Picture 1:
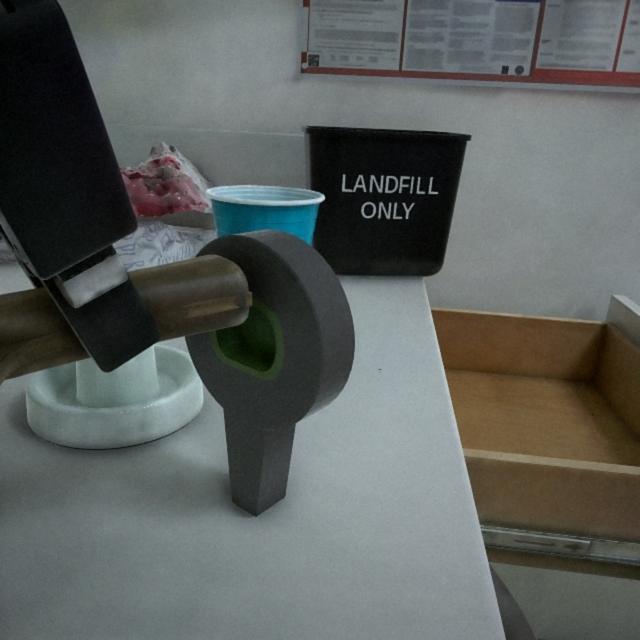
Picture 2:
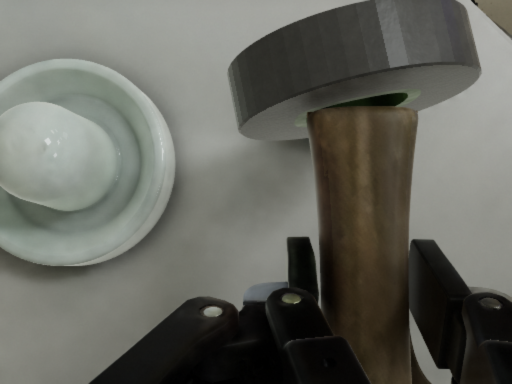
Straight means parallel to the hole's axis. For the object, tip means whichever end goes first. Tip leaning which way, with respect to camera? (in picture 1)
Toward the camera.

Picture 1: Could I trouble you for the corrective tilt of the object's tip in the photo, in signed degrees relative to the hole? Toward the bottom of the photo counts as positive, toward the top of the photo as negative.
-2°

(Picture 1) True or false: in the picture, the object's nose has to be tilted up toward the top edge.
True

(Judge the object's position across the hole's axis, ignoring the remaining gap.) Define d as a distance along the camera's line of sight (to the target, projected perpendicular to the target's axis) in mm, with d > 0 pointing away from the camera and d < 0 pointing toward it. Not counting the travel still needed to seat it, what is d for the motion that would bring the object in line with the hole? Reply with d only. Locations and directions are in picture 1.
6.4

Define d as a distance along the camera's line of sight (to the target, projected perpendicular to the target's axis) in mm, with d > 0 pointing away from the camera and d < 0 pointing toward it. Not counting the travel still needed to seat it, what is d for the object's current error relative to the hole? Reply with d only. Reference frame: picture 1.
-6.4

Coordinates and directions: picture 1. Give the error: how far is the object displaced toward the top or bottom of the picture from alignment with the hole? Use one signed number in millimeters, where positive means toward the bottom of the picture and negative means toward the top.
-20.3 mm
